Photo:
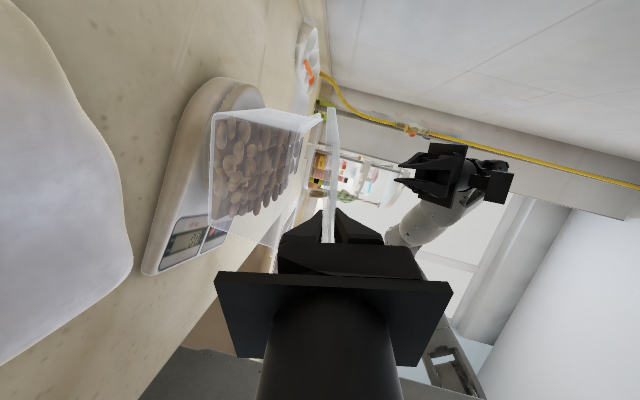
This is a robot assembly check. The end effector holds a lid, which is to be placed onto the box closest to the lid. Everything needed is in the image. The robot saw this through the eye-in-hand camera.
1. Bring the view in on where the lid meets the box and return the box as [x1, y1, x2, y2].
[160, 60, 440, 340]
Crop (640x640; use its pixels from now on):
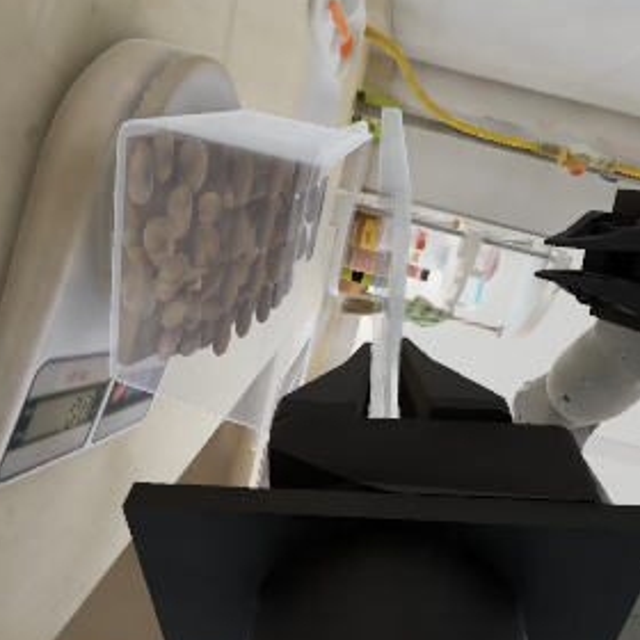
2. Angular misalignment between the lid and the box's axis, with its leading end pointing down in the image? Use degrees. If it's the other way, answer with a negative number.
+13
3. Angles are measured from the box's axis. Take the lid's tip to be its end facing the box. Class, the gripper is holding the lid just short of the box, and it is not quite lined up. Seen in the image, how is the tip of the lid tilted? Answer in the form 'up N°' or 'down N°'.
down 13°
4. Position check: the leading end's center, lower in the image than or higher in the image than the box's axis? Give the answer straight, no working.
Higher
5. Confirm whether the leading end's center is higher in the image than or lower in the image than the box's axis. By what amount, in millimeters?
Higher, 3 mm
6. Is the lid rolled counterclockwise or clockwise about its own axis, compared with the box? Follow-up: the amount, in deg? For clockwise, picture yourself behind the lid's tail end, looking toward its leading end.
Counterclockwise, 7°
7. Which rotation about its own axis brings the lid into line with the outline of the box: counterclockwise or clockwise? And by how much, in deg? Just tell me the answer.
Clockwise, 7°
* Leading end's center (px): (375, 268)
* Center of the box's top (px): (329, 262)
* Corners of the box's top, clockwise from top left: (325, 164), (373, 132), (332, 309), (268, 449)
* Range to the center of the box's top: 27.3 cm
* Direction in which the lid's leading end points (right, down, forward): [-1.00, -0.04, 0.02]
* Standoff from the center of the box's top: 24 mm
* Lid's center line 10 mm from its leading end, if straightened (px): (395, 273)
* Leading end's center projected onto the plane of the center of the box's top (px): (329, 256)
